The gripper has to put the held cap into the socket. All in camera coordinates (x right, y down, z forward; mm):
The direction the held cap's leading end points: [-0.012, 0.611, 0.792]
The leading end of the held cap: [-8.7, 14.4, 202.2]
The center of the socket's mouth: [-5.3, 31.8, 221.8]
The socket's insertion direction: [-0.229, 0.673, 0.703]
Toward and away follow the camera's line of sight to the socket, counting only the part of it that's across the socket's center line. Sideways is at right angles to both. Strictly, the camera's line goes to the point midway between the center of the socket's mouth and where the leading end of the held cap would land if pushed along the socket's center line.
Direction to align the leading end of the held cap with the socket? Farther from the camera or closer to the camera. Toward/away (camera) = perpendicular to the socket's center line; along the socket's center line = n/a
Farther
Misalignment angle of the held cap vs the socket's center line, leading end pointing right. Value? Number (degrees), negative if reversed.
10.6
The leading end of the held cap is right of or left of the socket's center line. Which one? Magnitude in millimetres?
8.8 mm left
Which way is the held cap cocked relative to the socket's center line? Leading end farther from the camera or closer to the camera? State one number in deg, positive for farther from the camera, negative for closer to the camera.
9.0
